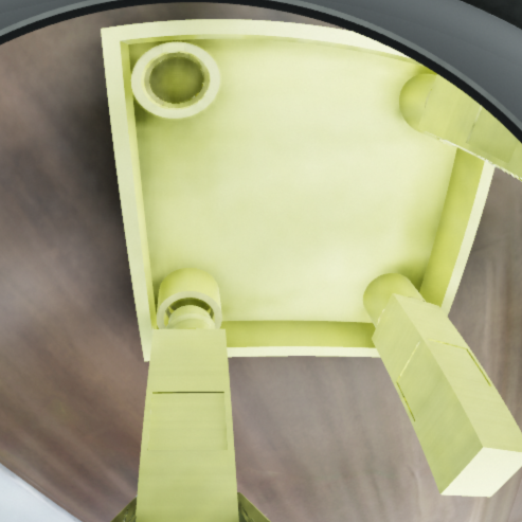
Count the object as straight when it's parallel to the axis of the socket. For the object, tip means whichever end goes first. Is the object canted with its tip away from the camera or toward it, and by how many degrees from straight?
Tip toward the camera, 3.0°
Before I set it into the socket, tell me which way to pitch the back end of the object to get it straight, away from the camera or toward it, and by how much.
Toward the camera by 3.0°
